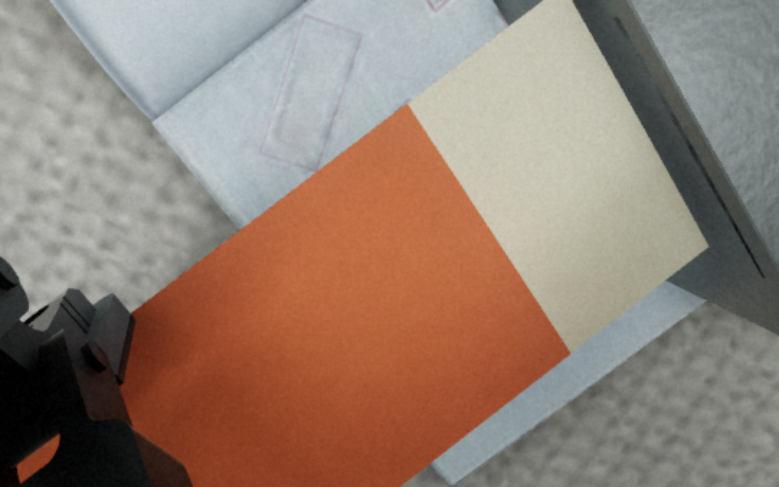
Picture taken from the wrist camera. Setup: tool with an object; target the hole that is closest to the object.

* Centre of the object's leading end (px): (640, 123)
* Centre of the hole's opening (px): (694, 155)
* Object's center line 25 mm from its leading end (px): (547, 194)
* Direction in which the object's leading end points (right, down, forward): [0.79, -0.61, 0.02]
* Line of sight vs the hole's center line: 69°
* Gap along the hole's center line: 4.7 mm
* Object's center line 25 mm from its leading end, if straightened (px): (545, 194)
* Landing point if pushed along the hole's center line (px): (658, 109)

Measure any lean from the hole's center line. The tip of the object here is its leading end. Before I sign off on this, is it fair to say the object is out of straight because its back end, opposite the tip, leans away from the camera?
No

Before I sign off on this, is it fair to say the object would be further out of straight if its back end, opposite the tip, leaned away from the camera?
No
